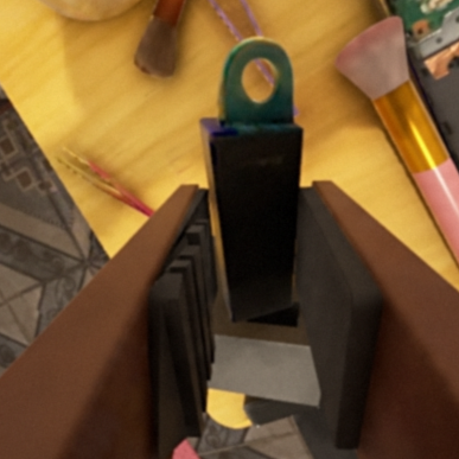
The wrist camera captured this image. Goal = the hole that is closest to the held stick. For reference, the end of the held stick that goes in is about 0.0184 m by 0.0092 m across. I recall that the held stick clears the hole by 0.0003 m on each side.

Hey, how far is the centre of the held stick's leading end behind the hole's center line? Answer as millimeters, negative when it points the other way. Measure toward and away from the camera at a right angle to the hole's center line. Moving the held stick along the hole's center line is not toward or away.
-6.3

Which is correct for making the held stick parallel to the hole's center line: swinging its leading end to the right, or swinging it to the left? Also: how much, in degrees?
0 deg
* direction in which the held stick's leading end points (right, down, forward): [0.05, 0.83, 0.55]
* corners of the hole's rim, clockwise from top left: [244, 296], [299, 302], [299, 328], [240, 321]

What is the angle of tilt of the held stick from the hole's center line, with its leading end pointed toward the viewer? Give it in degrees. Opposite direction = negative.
0
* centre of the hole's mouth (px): [270, 311]

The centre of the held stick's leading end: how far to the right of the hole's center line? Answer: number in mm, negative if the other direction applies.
-3.9

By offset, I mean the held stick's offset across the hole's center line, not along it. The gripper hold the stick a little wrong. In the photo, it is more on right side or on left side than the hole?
Left side

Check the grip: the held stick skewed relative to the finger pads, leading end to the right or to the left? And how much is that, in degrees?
0 deg

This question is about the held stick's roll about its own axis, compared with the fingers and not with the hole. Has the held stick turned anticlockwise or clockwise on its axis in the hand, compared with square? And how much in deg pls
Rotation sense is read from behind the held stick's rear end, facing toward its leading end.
anticlockwise, 18 deg
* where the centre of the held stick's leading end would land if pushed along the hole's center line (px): [258, 328]
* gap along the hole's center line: 12.2 mm

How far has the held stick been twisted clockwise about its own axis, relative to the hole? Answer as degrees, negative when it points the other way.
-26
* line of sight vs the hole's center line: 36 deg
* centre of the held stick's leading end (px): [257, 303]

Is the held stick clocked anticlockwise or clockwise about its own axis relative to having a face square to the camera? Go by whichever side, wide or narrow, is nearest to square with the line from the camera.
anticlockwise
